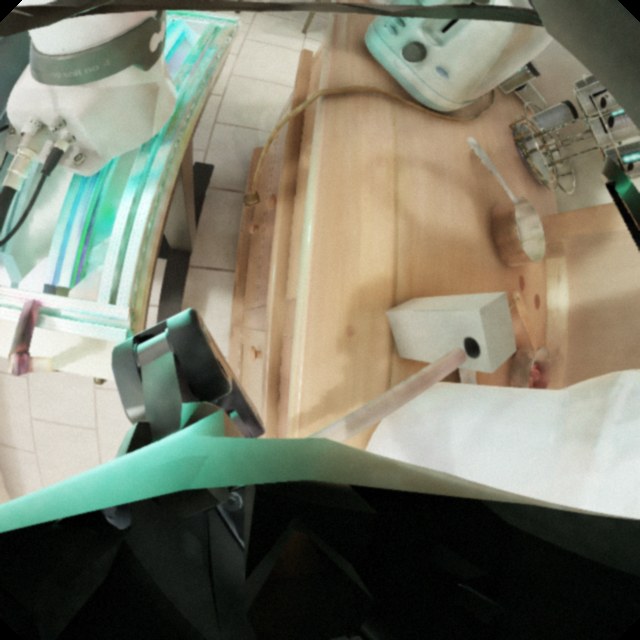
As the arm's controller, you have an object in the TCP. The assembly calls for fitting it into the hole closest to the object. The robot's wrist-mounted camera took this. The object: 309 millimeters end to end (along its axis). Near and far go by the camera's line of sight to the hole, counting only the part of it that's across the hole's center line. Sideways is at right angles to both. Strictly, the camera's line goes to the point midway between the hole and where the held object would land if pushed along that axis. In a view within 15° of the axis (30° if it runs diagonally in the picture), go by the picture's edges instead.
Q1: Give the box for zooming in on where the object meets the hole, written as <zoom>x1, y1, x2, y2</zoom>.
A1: <zoom>420, 300, 520, 400</zoom>
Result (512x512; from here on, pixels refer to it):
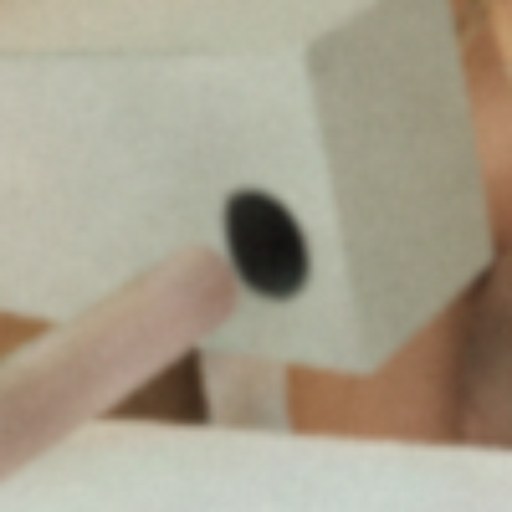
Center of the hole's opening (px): (264, 244)
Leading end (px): (216, 273)
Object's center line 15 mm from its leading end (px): (136, 332)
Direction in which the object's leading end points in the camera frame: [0.87, -0.42, 0.27]
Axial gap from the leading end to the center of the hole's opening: 9.8 mm
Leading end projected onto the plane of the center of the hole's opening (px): (261, 240)
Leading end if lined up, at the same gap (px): (219, 277)
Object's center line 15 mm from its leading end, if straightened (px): (141, 326)
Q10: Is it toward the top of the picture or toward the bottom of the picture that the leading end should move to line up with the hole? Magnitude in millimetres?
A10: 0.6 mm down
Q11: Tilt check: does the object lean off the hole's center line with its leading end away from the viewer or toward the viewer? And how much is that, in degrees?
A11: 6° toward
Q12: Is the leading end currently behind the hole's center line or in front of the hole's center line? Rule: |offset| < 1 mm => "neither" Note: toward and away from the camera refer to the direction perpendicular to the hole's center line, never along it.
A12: neither
